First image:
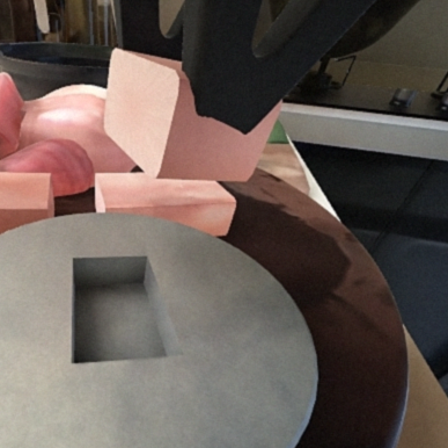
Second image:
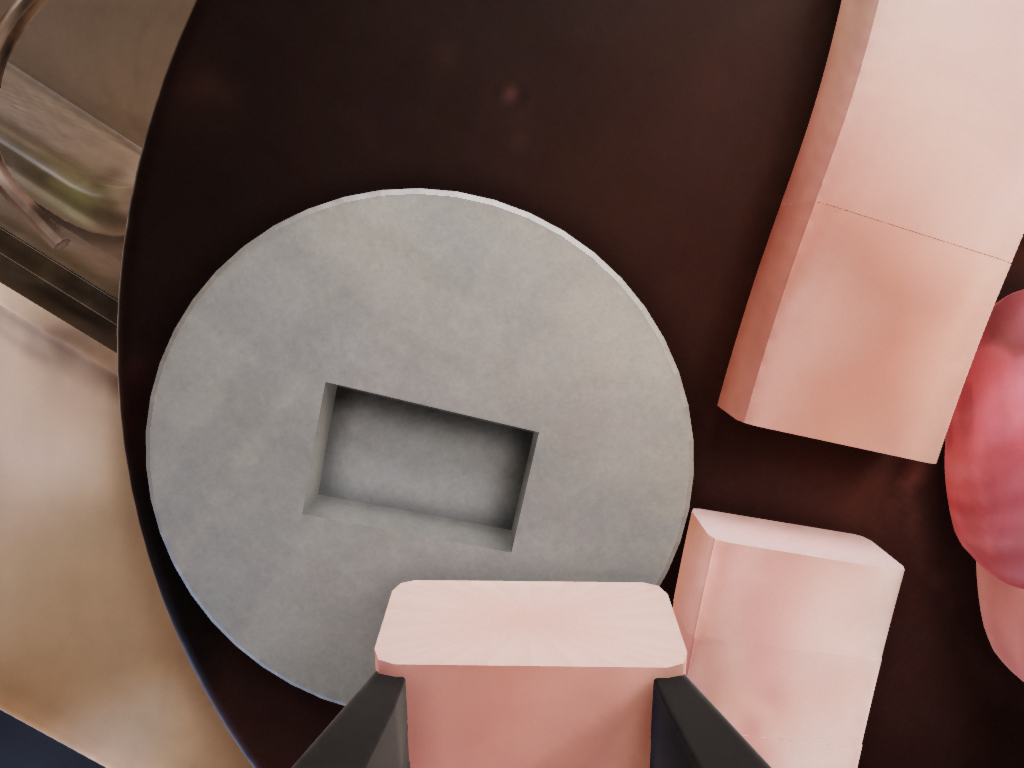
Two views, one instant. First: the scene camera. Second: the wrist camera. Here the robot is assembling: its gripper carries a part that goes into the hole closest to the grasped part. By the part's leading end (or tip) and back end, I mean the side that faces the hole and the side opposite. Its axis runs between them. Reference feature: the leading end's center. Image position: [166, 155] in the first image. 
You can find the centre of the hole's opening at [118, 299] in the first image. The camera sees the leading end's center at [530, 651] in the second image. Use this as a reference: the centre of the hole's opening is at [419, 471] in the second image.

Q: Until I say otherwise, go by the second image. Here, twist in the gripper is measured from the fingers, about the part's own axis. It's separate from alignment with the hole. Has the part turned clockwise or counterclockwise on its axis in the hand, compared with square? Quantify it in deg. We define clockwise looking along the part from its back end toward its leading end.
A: 1 degree counterclockwise
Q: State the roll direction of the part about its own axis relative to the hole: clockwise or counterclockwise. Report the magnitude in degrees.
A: 13 degrees counterclockwise
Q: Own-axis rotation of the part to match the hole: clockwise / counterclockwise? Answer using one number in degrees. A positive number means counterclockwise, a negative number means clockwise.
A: -13
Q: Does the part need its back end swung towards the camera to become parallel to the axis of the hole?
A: Yes
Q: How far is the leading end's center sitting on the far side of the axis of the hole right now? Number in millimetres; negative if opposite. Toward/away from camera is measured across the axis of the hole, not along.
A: 15.9
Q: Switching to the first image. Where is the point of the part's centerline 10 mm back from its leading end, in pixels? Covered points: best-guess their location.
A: [176, 112]
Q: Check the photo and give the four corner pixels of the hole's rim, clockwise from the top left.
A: [69, 258], [149, 255], [183, 355], [71, 364]
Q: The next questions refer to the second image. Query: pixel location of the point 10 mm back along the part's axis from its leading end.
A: [530, 697]
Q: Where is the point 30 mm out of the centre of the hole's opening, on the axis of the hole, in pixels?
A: [393, 531]
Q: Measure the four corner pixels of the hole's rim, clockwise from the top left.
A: [324, 382], [540, 427], [510, 556], [301, 513]
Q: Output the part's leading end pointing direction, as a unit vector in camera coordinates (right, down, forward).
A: [0.01, -0.29, 0.96]
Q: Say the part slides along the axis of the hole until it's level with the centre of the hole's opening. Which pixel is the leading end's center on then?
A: [526, 568]
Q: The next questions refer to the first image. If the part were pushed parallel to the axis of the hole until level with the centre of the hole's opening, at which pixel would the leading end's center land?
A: [152, 249]
